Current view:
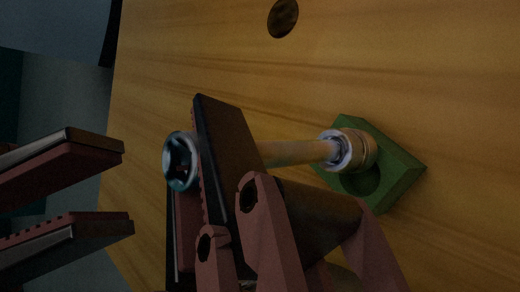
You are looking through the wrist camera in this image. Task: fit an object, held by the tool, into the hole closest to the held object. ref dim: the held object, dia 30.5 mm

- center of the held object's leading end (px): (356, 151)
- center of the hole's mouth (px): (358, 174)
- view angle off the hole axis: 27°
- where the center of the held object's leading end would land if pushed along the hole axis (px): (359, 151)
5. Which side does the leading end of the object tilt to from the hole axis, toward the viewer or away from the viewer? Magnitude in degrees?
away, 3°
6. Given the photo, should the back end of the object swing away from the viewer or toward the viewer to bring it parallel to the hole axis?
away
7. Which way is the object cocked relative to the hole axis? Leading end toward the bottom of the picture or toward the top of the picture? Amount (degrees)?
0°
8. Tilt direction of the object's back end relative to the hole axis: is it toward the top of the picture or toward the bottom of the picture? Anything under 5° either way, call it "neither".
neither
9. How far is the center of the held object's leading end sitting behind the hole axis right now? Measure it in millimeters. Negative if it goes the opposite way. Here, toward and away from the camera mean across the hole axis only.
-1.2
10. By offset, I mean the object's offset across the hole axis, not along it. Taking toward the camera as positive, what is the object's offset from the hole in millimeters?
1.2 mm
